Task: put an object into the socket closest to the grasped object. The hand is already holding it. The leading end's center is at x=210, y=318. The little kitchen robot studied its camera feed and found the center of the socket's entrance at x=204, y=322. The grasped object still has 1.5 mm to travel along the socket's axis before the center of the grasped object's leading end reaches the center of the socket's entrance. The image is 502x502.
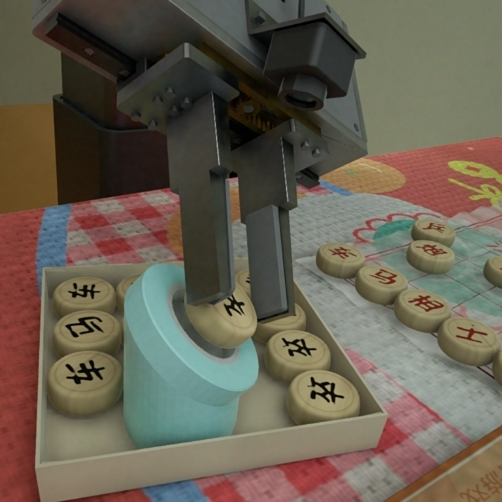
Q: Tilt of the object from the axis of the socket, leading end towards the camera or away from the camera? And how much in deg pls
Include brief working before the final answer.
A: Leading end at x=210, y=318
10 mm back along its center line: x=229, y=303
If it were straight, that would be at x=229, y=301
The difference has a component of 1.3 px towards the camera
At about 1.12 px/mm, that's 1.3 / 1.12 = 1.2 mm
Its back end leans asin(1.2 / 10) = 7° that way, so its leading end points away from the camera
Answer: Away, 7 degrees

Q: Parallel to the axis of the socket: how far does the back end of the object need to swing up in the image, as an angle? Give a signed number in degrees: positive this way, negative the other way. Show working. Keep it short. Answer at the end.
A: Leading end at x=210, y=318
10 mm back along its center line: x=229, y=303
If it were straight, that would be at x=229, y=301
The difference has a component of 0.9 px down in the image
At about 2.81 px/mm, that's 0.9 / 2.81 = 0.3 mm
Its back end leans asin(0.3 / 10) = 2° that way, so its leading end points up in the image
Answer: 2

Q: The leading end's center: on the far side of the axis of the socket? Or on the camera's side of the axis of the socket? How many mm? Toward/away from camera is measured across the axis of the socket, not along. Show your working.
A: Leading end at x=210, y=318, socket at x=204, y=322
Gap along the axis ≈ 1.5 mm
Pushed straight in, it lands at x=208, y=320
Its miss has a component of 4.1 px away from the camera
Scale that way ≈ 1.25 px/mm
Offset = 4.1 / 1.25 = 3.3 mm
Answer: Far side, 3.3 mm
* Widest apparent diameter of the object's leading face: 75 px
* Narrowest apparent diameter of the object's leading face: 40 px
